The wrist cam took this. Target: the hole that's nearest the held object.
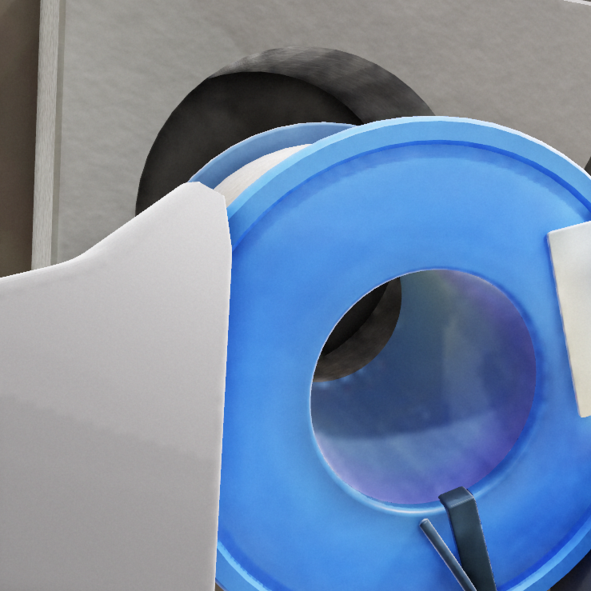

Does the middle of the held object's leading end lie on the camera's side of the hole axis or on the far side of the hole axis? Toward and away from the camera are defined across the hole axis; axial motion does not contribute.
camera's side

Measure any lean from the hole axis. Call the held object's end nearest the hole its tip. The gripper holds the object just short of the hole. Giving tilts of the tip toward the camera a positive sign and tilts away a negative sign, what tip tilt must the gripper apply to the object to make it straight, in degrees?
+6°

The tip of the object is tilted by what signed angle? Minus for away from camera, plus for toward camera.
-6°

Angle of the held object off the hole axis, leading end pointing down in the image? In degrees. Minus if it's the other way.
-7

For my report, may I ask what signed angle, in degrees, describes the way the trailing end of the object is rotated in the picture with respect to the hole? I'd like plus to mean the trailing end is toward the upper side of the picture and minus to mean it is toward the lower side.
-7°
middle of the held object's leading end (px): [322, 300]
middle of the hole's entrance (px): [317, 225]
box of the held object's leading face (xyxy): [137, 122, 484, 469]
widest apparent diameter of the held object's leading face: 356 px
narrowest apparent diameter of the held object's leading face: 336 px
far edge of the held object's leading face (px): [481, 320]
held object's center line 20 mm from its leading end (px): [365, 336]
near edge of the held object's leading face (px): [139, 277]
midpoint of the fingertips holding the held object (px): [413, 372]
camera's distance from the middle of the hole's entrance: 13.1 cm
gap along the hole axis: 12.1 mm
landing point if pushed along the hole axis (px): [291, 293]
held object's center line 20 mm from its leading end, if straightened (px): [387, 316]
